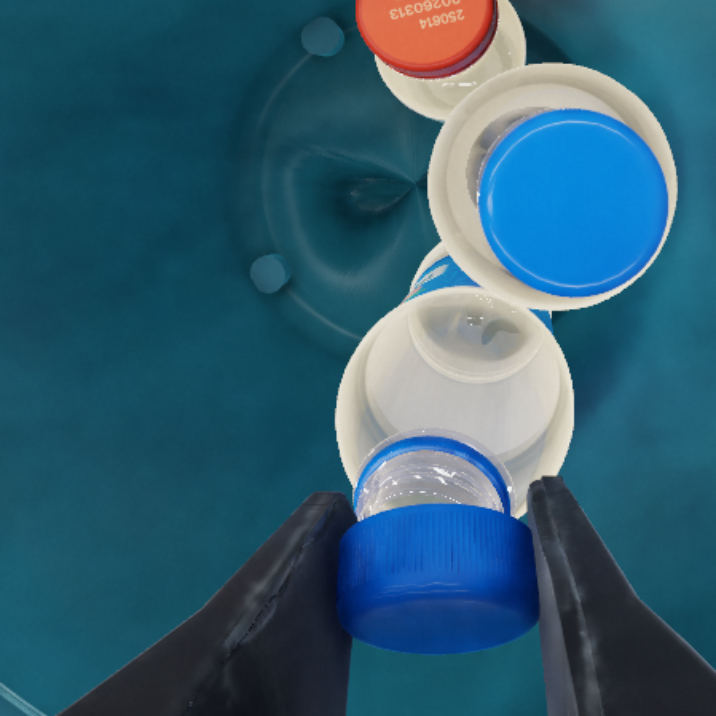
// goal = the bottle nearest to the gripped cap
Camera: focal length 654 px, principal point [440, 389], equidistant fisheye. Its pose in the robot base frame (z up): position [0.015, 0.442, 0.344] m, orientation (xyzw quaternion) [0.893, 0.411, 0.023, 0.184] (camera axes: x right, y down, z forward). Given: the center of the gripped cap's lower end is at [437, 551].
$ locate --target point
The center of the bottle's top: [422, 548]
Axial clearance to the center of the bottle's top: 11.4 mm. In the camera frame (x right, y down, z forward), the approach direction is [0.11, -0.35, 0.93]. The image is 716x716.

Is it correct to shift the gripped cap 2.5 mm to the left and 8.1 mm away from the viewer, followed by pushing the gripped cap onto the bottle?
Not yet. Tilt the gripped cap's rear end 12° to the left and 28° toward the viewer, pivoting on its leading end. Then make that move, and slide it straight on.
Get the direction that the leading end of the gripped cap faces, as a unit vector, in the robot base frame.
[-0.45, 0.24, -0.86]
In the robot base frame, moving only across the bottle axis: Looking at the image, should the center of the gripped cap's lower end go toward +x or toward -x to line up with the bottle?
+x
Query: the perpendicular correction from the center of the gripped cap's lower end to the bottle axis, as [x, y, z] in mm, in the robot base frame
[3.0, -8.0, 0.0]
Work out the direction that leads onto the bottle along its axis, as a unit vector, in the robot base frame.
[0.00, 0.00, -1.00]
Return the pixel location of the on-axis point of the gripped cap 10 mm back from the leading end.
[439, 611]
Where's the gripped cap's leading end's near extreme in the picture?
[462, 503]
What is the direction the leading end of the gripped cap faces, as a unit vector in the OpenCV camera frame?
[-0.02, -0.77, 0.64]
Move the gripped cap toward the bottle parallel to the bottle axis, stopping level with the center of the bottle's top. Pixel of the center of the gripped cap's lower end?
[445, 513]
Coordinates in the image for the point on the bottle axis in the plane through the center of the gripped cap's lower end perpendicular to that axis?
[413, 587]
